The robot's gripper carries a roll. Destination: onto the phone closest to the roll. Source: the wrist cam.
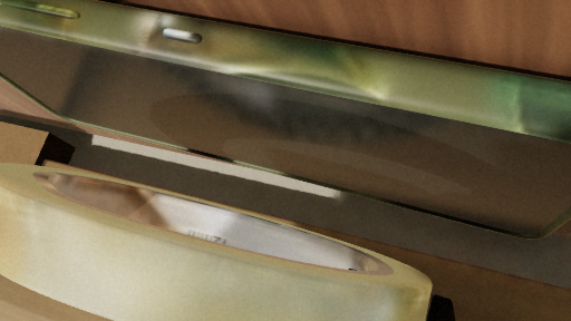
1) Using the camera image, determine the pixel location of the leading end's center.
(216, 214)

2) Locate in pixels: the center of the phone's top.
(242, 132)

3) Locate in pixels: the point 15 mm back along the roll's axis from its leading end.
(200, 277)

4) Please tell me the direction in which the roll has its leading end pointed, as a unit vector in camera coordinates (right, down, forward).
[0.25, -0.97, 0.04]

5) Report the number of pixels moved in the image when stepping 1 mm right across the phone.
3.9

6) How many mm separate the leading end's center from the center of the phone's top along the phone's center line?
23.6 mm

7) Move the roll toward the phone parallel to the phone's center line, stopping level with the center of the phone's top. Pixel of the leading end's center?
(248, 124)

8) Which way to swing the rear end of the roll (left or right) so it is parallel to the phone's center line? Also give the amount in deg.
Left, 5°

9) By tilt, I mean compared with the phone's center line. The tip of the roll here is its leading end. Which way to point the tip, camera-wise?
Away from the camera.

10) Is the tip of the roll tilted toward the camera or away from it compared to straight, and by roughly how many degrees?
Toward the camera, 12°

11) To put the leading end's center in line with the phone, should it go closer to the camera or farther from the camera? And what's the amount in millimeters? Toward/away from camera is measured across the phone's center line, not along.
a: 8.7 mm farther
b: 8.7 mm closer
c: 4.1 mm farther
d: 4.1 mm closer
a

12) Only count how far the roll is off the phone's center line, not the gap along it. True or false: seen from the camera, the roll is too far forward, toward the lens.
True
